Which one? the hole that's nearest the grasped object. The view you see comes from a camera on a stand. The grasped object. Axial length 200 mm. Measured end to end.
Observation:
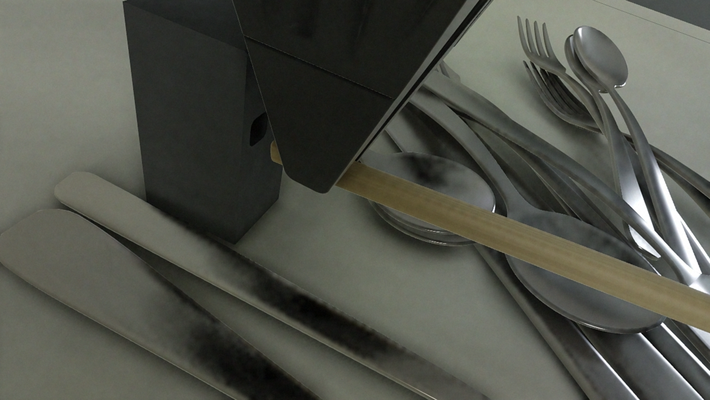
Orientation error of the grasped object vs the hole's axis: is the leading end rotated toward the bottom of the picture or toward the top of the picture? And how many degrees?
3° down
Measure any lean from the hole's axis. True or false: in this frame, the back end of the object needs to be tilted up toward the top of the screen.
False
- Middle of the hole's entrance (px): (259,129)
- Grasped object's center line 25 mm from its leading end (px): (370,183)
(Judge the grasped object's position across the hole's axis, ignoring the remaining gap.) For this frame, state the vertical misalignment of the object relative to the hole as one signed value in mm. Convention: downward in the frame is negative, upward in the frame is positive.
-2 mm
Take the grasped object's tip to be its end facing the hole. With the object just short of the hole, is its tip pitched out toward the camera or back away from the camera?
Back away from the camera
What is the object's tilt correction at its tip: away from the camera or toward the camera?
The tip needs 7° toward the camera.
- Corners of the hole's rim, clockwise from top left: (251,121), (268,108), (266,135), (249,149)
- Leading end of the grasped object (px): (276,146)
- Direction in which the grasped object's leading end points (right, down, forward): [-0.89, -0.36, 0.29]
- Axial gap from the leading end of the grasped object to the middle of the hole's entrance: 7 mm
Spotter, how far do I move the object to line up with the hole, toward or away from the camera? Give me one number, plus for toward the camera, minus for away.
-3 mm
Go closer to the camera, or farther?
Farther.
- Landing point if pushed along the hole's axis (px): (250,135)
